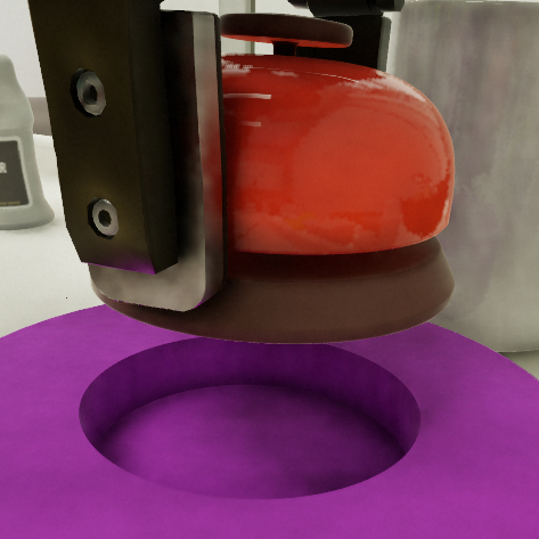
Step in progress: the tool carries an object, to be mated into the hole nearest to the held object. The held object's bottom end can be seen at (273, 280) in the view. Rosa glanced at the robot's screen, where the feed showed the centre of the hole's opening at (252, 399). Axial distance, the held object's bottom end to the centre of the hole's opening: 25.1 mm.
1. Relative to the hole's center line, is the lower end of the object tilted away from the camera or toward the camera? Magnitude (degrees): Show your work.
Lower end at (273, 280)
30 mm back along its center line: (276, 113)
If it were straight, that would be at (278, 114)
The difference has a component of 0.3 px away from the camera
At about 0.62 px/mm, that's 0.3 / 0.62 = 0.5 mm
Its back end leans asin(0.5 / 30) = 1° that way, so its lower end points toward the camera
Answer: 1° toward
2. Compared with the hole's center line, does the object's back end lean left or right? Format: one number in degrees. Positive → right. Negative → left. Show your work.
Lower end at (273, 280)
30 mm back along its center line: (276, 113)
If it were straight, that would be at (278, 114)
The difference has a component of 1.4 px left
At about 5.62 px/mm, that's 1.4 / 5.62 = 0.2 mm
Its back end leans asin(0.2 / 30) = 0° that way
Answer: 0
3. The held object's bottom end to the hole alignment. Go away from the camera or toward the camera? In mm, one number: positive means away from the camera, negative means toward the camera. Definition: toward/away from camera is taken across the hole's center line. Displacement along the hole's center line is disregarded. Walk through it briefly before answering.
Lower end at (273, 280), hole at (252, 399)
Gap along the axis ≈ 25.1 mm
Pushed straight in, it lands at (269, 390)
Its miss has a component of 10.1 px away from the camera
Scale that way ≈ 2.12 px/mm
Offset = 10.1 / 2.12 = 4.8 mm
Answer: -4.8
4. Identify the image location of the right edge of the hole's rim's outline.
(417, 404)
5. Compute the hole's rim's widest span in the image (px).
342
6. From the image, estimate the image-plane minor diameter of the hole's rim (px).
164
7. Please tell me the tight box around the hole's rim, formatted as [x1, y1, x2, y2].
[78, 334, 419, 498]
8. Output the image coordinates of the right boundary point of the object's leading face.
(446, 285)
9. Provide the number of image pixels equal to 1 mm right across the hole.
4.6
